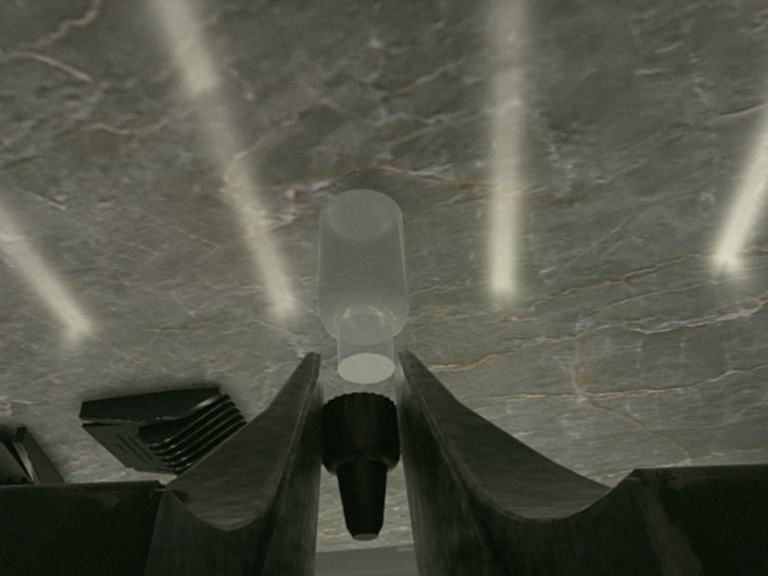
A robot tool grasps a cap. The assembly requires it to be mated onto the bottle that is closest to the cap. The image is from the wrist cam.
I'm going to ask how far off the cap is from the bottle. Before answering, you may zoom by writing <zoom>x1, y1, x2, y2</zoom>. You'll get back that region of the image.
<zoom>240, 286, 530, 576</zoom>
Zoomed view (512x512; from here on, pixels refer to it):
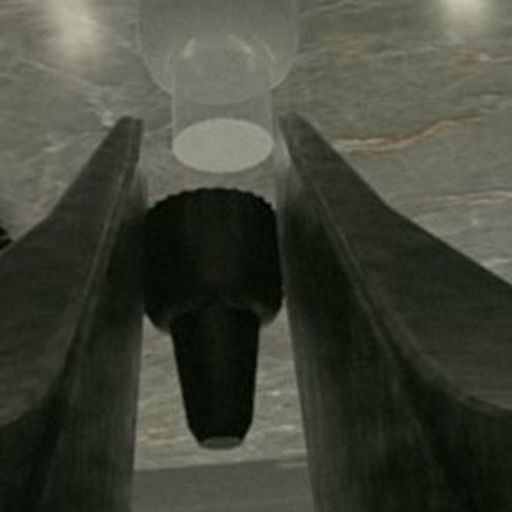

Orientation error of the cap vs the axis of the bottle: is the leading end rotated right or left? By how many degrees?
1 deg left

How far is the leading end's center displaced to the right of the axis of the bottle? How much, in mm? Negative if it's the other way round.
-2

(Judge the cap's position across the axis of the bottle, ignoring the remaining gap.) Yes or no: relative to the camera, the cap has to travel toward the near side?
Yes

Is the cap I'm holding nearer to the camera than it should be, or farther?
It's farther than it should be.
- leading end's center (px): [209, 217]
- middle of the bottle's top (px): [222, 146]
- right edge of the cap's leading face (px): [276, 213]
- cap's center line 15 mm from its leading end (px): [216, 344]
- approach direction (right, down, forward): [-0.05, -0.78, 0.62]
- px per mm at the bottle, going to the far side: 4.6
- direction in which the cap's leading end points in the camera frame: [-0.07, -0.81, 0.59]
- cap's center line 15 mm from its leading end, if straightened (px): [212, 342]
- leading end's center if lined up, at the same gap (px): [224, 202]
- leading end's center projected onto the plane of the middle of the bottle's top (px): [208, 162]
